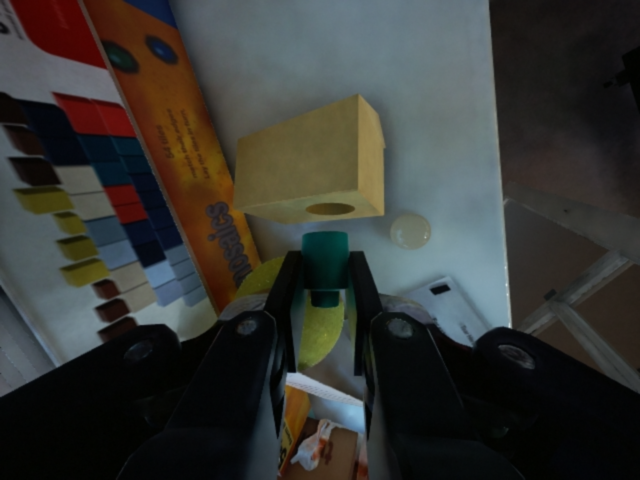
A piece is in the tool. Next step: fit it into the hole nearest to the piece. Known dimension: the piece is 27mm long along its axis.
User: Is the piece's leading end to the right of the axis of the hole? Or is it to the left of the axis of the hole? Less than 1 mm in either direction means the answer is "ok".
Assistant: Left
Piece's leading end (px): (324, 234)
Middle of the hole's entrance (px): (329, 209)
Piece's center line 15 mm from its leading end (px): (324, 272)
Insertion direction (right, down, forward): [0.02, -0.99, 0.12]
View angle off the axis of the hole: 75°
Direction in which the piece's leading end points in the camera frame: [0.00, -0.99, 0.12]
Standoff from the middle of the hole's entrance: 10.3 mm
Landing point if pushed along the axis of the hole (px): (325, 208)
